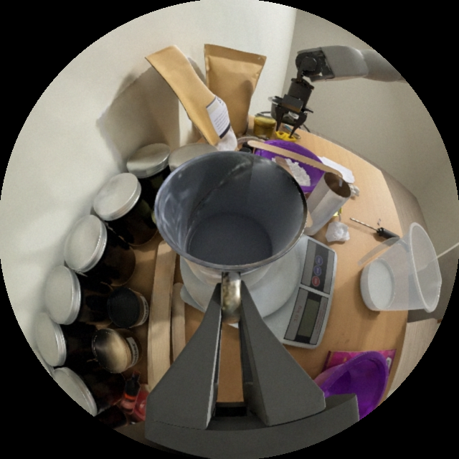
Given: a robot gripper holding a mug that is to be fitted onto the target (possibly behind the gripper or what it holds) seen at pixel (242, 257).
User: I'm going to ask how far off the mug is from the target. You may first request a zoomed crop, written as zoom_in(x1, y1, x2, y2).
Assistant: zoom_in(100, 150, 350, 400)
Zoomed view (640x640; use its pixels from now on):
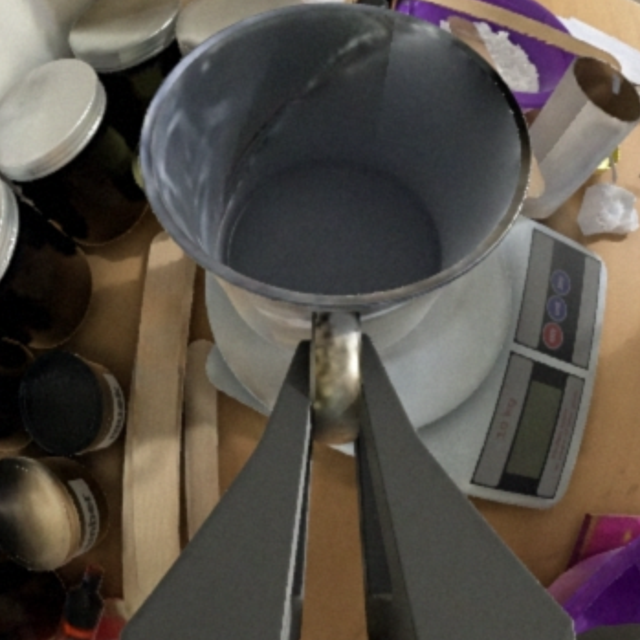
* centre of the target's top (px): (364, 274)
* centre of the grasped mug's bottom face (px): (332, 252)
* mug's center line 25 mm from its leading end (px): (333, 224)
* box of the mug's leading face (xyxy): [229, 168, 433, 356]
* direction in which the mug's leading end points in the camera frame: [-0.01, 0.51, 0.86]
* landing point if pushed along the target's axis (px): (330, 273)
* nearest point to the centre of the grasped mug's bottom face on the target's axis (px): (372, 254)
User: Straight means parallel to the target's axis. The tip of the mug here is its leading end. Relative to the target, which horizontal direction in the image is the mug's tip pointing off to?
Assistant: Right
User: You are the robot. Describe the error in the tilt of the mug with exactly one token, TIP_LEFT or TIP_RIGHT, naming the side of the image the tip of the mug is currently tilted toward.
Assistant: TIP_RIGHT
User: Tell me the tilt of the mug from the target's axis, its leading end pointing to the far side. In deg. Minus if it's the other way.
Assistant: -2
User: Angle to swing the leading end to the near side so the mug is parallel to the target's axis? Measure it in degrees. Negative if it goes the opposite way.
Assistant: -2
